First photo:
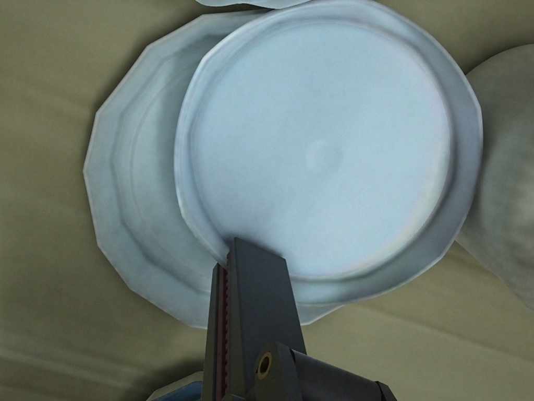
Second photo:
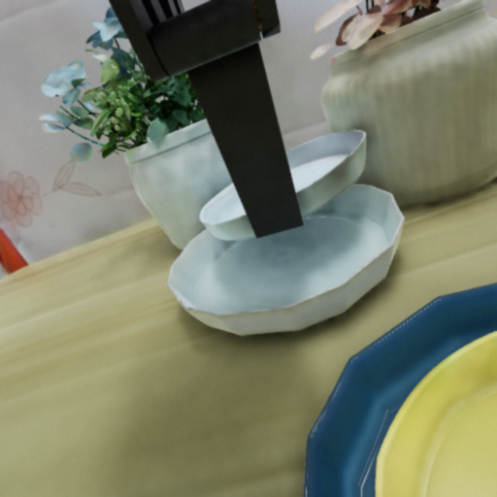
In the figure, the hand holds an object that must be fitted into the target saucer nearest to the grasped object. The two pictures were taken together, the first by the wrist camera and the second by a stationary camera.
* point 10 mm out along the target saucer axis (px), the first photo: (265,195)
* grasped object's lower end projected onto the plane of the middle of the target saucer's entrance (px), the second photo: (289,211)
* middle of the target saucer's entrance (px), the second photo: (274,232)
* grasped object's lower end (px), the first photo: (323,156)
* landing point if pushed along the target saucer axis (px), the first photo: (316,149)
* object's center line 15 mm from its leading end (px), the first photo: (328,162)

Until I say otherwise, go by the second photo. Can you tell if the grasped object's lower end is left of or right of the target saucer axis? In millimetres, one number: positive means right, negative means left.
13.3

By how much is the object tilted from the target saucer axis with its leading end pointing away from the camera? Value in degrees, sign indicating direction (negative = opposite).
-2

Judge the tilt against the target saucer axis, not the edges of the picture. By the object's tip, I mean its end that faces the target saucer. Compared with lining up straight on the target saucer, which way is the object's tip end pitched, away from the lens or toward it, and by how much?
Toward the lens, 2°
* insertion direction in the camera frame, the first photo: [-0.15, -0.32, 0.94]
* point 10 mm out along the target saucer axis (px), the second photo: (269,217)
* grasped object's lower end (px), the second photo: (285,196)

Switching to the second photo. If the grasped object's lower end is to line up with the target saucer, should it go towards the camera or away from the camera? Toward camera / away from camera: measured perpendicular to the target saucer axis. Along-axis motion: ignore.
towards
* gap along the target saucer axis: 11.1 mm
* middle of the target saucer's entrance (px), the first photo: (261,187)

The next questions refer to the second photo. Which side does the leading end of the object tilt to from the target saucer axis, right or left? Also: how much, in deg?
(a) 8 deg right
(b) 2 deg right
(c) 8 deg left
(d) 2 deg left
a

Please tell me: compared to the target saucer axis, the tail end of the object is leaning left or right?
left

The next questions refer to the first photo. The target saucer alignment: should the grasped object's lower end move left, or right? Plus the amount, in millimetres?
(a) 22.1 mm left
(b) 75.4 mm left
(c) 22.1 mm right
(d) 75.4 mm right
a

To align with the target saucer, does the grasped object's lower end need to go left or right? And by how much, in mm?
left, 22.1 mm

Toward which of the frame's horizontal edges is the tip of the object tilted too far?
Toward the bottom edge

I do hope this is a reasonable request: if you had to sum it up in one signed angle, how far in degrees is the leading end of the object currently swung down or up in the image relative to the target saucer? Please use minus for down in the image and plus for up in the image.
-5°
